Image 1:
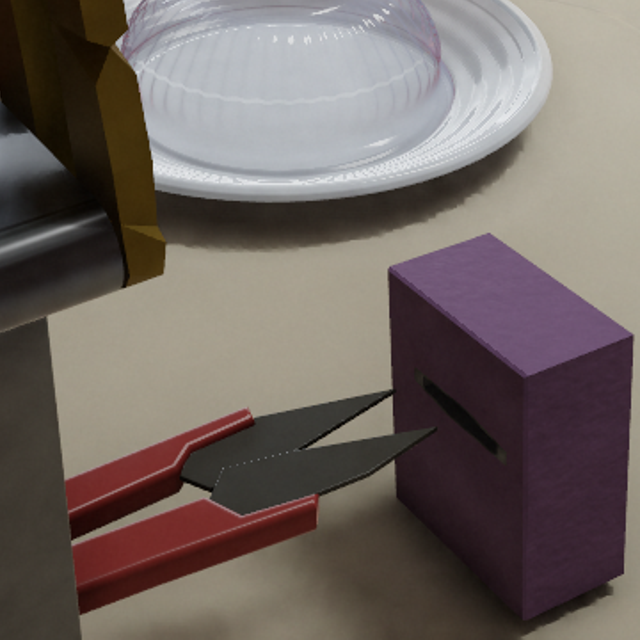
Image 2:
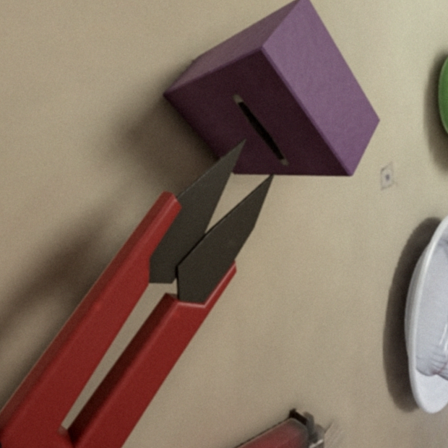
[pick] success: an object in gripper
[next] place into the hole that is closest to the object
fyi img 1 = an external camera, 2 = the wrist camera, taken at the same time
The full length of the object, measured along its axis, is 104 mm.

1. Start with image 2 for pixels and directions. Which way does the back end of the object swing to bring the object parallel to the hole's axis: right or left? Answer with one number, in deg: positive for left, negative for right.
-0.6
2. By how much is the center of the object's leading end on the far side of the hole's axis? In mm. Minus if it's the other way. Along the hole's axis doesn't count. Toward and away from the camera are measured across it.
-4
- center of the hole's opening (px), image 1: [458, 414]
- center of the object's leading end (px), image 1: [416, 409]
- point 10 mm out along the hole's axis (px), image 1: [404, 435]
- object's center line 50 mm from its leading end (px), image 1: [107, 525]
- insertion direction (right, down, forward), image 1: [0.83, -0.27, 0.49]
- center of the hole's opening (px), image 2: [262, 132]
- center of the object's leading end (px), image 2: [260, 155]
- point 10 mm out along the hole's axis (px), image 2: [242, 160]
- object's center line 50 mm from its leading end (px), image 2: [117, 361]
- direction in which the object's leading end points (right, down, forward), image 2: [0.56, -0.72, 0.41]
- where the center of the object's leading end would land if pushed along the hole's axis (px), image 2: [276, 132]
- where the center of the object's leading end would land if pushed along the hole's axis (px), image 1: [460, 392]
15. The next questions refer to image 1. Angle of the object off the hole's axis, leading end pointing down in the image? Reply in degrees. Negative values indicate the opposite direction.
+0.5
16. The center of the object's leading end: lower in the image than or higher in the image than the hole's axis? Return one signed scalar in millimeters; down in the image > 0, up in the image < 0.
-3
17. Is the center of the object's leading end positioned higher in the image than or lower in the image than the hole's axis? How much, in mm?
higher, 3 mm
